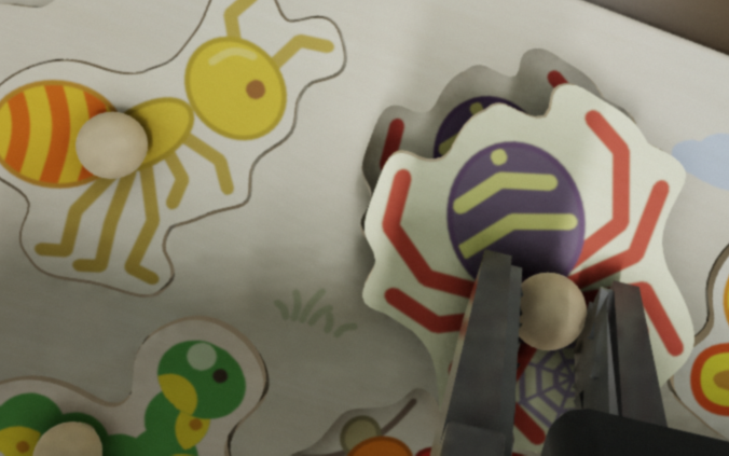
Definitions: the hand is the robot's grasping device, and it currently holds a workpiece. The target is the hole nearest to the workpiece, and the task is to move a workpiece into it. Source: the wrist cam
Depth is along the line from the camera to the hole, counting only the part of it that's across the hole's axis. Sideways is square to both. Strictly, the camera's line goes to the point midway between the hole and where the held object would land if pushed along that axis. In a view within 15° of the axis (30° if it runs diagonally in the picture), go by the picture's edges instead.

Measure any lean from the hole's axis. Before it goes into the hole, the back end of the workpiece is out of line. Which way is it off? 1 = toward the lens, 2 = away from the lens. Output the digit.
1

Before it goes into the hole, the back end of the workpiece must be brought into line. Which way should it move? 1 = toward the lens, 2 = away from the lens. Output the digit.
2

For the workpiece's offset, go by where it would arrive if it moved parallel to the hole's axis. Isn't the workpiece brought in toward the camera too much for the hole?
No
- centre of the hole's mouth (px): [511, 209]
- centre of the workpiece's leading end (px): [537, 268]
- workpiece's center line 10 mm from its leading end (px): [543, 285]
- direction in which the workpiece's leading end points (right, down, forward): [-0.06, -0.11, 0.99]
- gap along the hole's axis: 30 mm
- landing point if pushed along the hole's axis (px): [518, 222]
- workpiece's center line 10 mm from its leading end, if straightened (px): [545, 288]
